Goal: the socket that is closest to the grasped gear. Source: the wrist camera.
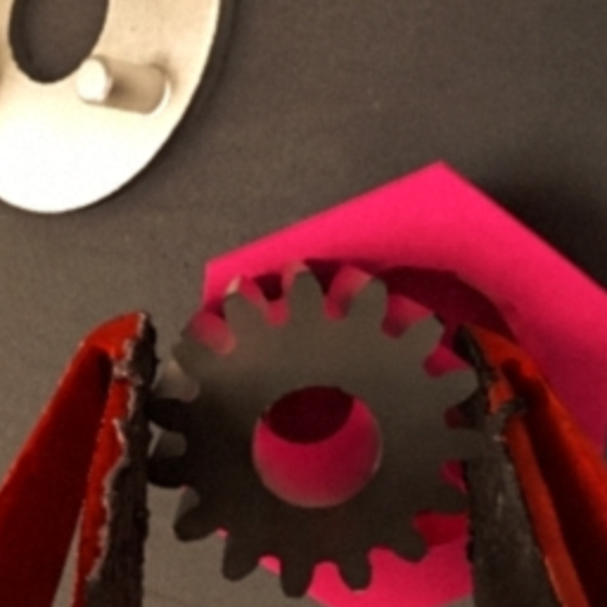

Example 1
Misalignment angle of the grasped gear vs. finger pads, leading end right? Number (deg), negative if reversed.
-1

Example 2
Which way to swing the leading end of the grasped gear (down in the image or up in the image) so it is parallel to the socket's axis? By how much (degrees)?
down, 2 degrees

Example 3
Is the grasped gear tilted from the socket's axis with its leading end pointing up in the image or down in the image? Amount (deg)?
up, 2 degrees

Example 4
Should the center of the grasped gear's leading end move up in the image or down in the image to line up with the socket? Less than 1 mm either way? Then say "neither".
down

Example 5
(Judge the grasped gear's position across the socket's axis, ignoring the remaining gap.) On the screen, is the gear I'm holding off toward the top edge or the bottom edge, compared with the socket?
top
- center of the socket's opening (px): [411, 414]
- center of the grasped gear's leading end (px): [305, 397]
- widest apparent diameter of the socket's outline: 293 px
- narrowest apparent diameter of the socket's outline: 278 px
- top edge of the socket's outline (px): [413, 265]
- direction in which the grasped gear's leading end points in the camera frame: [0.02, 0.01, 1.00]
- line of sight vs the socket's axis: 15 degrees
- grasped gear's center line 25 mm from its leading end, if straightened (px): [304, 438]
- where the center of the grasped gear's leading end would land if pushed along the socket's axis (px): [305, 394]
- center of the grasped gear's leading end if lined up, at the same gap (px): [413, 417]
